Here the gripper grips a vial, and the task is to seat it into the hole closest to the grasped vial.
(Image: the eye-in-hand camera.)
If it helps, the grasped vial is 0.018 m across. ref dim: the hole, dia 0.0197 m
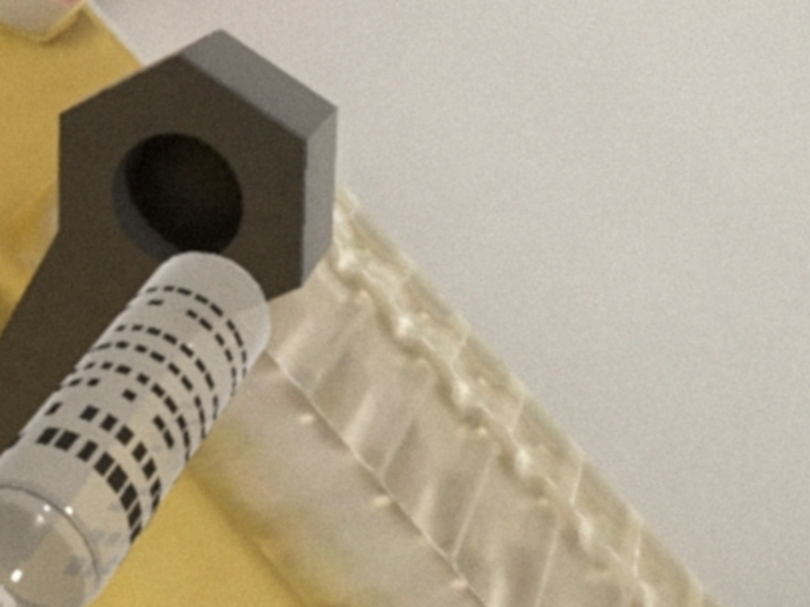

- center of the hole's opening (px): (176, 199)
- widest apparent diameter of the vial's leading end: 131 px
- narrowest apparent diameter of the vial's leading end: 99 px
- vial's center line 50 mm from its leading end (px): (37, 539)
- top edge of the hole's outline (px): (176, 133)
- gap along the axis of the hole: 7.9 mm
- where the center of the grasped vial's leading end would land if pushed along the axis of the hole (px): (229, 285)
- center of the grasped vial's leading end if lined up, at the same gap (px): (158, 215)

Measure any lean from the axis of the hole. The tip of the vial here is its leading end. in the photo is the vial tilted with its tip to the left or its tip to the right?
right

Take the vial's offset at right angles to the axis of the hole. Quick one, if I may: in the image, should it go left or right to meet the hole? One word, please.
left

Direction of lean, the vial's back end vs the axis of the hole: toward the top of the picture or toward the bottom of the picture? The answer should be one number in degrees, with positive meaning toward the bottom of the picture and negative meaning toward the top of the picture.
13

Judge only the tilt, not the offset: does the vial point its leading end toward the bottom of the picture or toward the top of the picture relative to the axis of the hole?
up

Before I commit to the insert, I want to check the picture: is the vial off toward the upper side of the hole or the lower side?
It's off toward the lower side in the picture.

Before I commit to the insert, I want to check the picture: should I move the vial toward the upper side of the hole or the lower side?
Move it toward the upper side in the picture.
